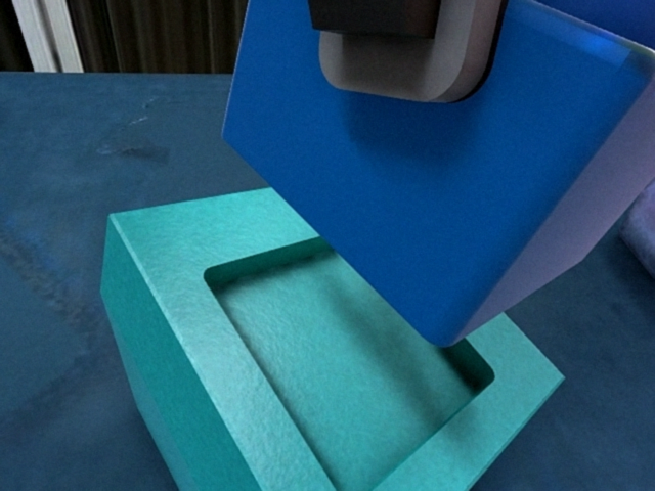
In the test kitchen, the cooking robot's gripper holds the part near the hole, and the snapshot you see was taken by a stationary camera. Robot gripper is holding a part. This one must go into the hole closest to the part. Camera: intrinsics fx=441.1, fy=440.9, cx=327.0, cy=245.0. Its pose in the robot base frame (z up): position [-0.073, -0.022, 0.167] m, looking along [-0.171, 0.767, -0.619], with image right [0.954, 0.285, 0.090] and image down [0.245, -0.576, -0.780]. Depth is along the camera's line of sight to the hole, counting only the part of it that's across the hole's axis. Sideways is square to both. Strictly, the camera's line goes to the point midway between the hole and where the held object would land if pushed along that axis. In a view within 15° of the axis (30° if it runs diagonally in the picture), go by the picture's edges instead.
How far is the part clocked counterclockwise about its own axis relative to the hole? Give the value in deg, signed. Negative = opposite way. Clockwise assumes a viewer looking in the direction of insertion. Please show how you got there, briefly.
Across its leading end, its midline runs from [323, 129] to [530, 294]
Matched to the hole, that would run from [322, 129] to [531, 294]
So it's rolled about 1° clockwise
=> -1
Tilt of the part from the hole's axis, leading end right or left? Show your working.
Leading end at [411, 199]
30 mm back along its center line: [478, 69]
If it were straight, that would be at [495, 80]
The difference has a component of 20.6 px left
At about 5.37 px/mm, that's 20.6 / 5.37 = 3.8 mm
Its rear end leans asin(3.8 / 30) = 7° that way, so its leading end points right
=> right
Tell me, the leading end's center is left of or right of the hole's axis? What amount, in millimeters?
left, 8.9 mm
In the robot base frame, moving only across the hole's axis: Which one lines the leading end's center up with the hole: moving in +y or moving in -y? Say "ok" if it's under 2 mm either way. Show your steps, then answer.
Move right ≈ 8.9 mm, along [0.92, -0.22, -0.31]
Move away from the camera ≈ -3.2 mm, along [0.21, 0.98, -0.07]
y: 8.9 × -0.22 + -3.2 × 0.98 = -5.1 mm
=> -y
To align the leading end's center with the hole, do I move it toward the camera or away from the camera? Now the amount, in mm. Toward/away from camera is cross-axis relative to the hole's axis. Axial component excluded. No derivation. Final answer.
toward, 3.2 mm
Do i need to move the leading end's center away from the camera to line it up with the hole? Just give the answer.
no
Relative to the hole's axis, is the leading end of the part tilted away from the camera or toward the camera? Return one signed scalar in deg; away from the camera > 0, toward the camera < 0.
-4
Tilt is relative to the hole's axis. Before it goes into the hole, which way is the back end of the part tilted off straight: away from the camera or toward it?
The back end is tilted 4° away from the camera.
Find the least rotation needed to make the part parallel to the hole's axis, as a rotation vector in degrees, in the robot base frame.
[5, 6, -2]
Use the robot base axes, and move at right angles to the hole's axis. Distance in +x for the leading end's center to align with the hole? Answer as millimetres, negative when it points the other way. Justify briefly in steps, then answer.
Move right ≈ 8.9 mm, along [0.92, -0.22, -0.31]
Move away from the camera ≈ -3.2 mm, along [0.21, 0.98, -0.07]
x: 8.9 × 0.92 + -3.2 × 0.21 = 7.5 mm
=> 7.5
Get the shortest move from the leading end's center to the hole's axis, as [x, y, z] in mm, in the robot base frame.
[7.5, -5.0, -2.6]
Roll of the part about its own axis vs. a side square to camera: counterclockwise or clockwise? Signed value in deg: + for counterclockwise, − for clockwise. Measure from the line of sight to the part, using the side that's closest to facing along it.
-28
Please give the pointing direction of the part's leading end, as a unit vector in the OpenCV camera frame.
[-0.32, 0.76, 0.56]
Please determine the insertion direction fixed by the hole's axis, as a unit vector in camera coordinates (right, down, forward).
[-0.39, 0.66, 0.64]
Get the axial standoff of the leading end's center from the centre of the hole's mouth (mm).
40.0 mm
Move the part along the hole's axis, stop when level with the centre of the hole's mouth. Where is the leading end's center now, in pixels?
[339, 301]
